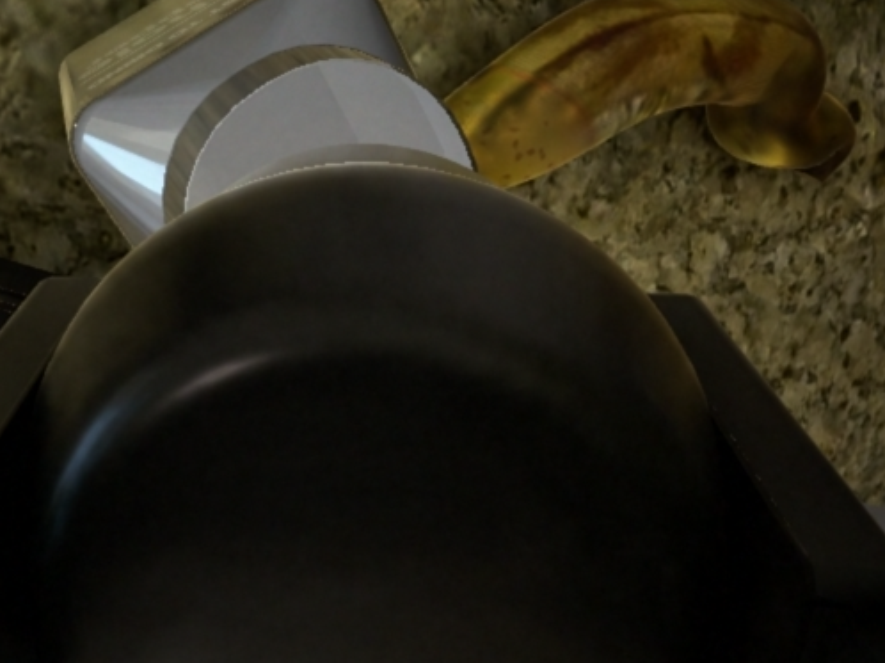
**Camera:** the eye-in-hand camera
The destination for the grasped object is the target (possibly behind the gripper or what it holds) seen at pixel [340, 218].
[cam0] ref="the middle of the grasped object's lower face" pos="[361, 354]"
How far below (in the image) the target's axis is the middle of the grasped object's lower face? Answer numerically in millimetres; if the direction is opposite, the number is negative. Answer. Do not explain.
9.4
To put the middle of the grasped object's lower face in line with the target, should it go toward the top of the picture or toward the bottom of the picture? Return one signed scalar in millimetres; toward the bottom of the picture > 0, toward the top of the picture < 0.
-9.4
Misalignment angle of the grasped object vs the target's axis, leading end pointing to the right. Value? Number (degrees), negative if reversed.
20
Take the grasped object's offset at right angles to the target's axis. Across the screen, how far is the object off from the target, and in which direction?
5.1 mm to the left
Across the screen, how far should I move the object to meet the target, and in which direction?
5.1 mm to the right
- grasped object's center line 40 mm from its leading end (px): [361, 612]
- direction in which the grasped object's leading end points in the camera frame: [0.06, -0.28, 0.96]
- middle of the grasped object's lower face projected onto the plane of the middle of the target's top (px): [303, 288]
